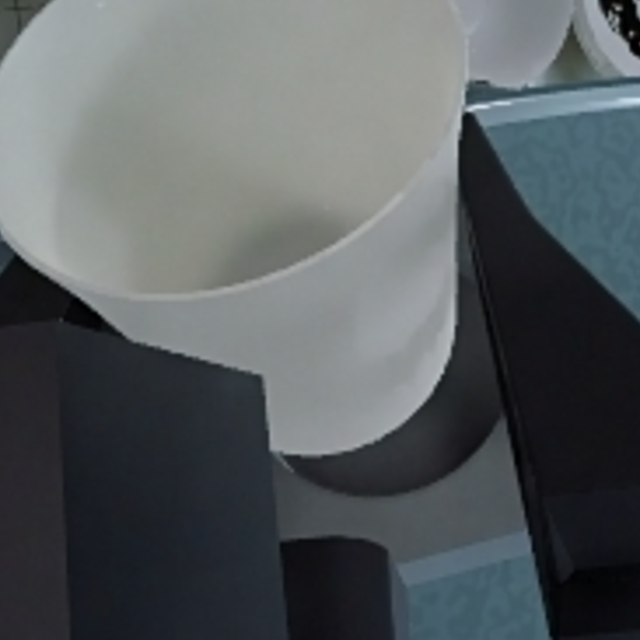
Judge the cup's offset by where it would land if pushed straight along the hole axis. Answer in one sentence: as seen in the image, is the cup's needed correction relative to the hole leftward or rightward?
Its needed correction is rightward.

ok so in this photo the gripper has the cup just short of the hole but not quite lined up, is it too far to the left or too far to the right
too far to the left

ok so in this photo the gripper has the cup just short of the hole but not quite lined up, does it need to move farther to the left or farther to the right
farther to the right

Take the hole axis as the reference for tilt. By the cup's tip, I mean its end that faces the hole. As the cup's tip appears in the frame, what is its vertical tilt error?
Tip tilted down

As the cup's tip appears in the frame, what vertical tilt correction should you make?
Tip tilted up

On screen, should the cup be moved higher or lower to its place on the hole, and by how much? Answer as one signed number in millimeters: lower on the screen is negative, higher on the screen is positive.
+3.6 mm

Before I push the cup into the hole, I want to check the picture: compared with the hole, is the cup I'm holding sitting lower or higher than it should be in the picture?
lower

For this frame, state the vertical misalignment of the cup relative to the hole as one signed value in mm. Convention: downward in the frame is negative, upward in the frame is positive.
-3.6 mm
